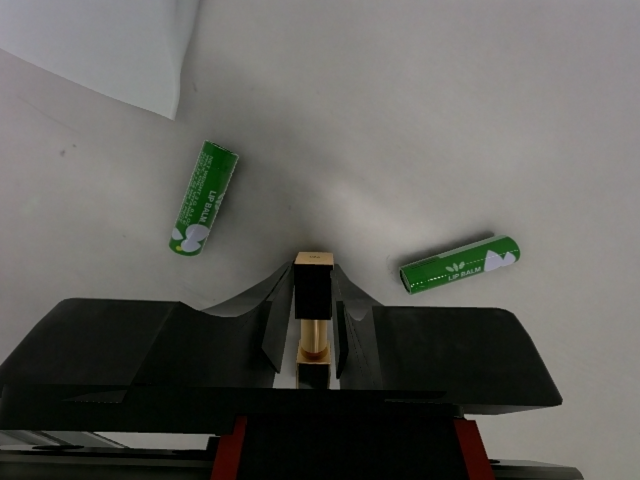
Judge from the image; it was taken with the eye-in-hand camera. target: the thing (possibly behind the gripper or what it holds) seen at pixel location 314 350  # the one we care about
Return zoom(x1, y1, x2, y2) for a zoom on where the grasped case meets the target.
zoom(200, 240, 350, 390)
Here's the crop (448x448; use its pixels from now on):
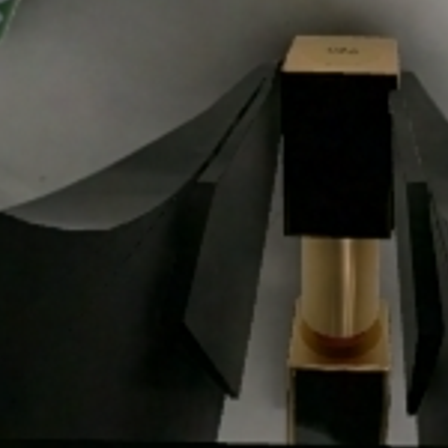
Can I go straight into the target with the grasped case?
No. Shift the grasped case 1.6 mm farther from the camera. Then guide it straight in.
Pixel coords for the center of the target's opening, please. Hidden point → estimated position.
(340, 328)
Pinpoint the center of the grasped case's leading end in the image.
(339, 329)
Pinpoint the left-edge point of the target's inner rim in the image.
(299, 327)
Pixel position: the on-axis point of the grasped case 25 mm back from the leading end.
(340, 234)
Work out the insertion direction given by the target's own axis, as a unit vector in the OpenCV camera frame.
[-0.03, 0.97, 0.23]
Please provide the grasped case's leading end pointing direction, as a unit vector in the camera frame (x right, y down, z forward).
[-0.02, 0.97, 0.25]
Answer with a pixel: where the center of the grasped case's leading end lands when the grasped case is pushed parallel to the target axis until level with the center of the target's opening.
(339, 333)
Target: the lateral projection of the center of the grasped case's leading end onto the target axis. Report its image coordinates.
(341, 324)
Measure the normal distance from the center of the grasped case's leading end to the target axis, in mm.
1.7
